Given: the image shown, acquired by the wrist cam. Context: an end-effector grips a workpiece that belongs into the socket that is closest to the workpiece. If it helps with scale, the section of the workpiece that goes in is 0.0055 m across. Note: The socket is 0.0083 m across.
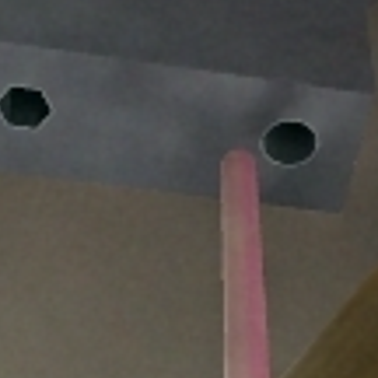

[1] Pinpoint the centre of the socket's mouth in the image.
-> [289, 143]
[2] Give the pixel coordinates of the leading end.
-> [238, 160]
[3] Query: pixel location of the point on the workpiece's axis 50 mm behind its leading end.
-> [246, 350]
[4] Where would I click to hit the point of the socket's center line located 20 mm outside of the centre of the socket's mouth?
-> [296, 230]
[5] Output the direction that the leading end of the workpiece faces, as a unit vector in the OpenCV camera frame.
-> [-0.07, -0.68, 0.73]
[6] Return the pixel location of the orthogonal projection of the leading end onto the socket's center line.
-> [291, 159]
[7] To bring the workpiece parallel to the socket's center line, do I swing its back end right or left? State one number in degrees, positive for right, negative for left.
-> 0
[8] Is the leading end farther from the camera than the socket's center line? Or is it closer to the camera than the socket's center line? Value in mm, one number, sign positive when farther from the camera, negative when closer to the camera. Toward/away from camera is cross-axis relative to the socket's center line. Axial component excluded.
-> -0.5
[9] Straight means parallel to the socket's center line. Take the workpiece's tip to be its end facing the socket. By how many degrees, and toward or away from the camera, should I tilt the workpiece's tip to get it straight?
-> 11 degrees, toward the camera.
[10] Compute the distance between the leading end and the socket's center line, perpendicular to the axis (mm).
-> 8.1 mm
